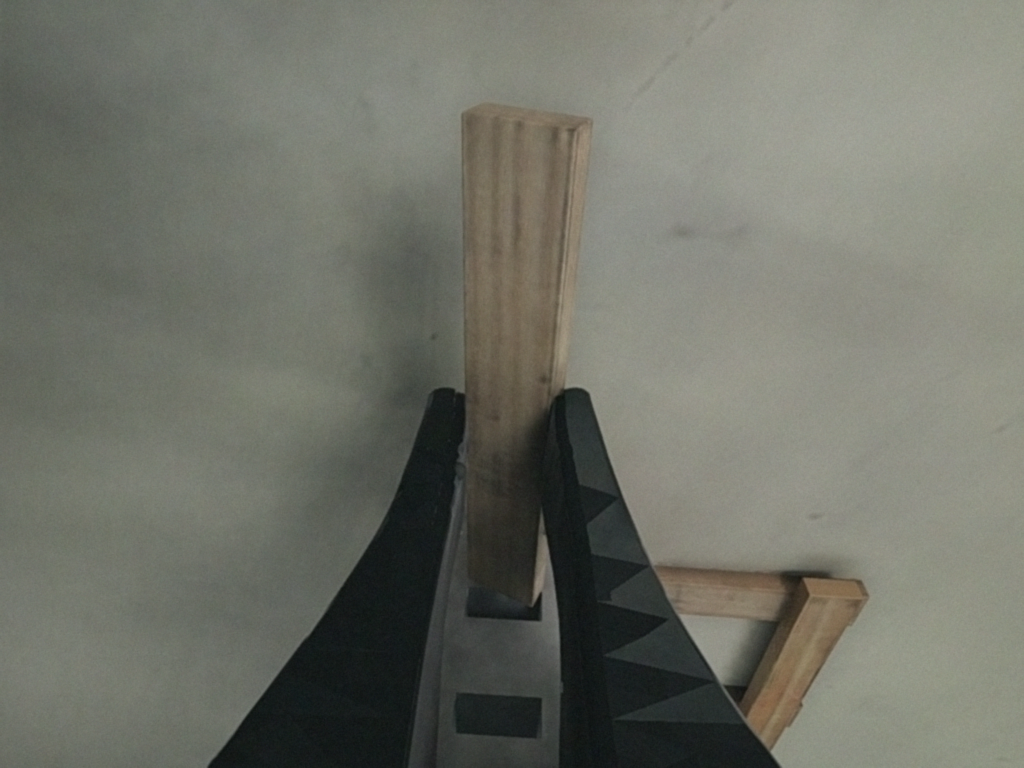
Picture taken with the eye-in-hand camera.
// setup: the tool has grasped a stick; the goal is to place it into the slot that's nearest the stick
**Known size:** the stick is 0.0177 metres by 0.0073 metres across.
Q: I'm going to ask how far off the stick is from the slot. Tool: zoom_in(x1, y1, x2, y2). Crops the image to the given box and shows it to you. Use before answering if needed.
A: zoom_in(360, 340, 700, 680)
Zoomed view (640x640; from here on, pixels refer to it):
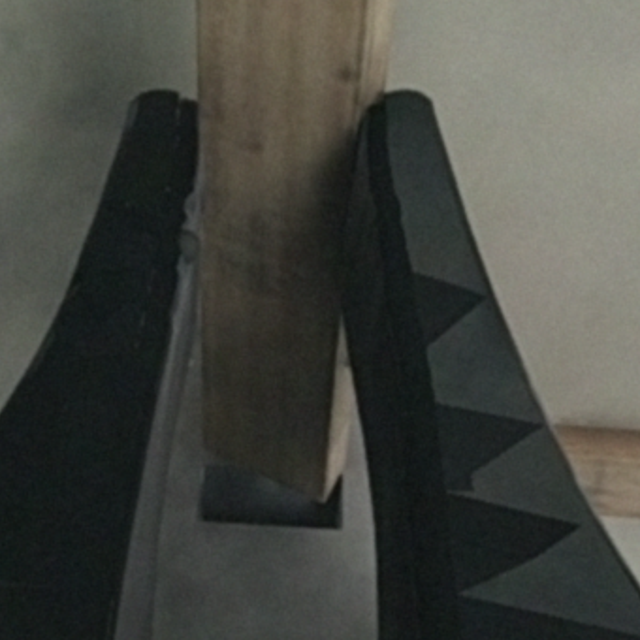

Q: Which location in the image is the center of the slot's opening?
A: (271, 496)

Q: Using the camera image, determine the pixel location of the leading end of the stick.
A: (273, 456)

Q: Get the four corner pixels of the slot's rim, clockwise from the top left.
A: (202, 464), (343, 473), (343, 530), (196, 520)

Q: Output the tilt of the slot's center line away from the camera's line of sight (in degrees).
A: 35

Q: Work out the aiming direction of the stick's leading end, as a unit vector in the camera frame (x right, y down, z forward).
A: [-0.04, 0.80, 0.60]

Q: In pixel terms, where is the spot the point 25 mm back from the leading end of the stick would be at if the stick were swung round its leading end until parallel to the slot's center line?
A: (282, 324)

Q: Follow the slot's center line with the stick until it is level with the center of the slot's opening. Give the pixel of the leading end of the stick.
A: (272, 486)

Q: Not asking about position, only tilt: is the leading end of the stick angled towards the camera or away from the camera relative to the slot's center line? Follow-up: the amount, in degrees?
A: 1° away

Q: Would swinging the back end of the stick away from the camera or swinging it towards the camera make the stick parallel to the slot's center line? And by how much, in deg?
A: 1° away

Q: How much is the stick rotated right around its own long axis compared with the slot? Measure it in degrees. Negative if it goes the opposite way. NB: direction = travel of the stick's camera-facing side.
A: -23

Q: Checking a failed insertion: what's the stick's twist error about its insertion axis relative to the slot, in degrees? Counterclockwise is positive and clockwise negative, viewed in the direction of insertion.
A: -23°

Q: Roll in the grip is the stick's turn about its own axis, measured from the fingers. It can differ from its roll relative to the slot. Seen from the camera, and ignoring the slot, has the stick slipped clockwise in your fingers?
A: Yes

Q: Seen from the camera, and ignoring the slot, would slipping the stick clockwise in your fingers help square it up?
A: No

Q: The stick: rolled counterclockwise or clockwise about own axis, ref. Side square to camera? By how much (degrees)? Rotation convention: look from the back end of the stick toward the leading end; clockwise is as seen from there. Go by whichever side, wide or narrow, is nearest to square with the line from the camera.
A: 24° clockwise

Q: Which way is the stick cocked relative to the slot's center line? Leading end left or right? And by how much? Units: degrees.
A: 1° right

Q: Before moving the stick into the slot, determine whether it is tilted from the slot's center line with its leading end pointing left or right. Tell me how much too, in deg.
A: 1° right

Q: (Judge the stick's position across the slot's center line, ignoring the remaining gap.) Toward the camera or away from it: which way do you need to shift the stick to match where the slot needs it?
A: Toward
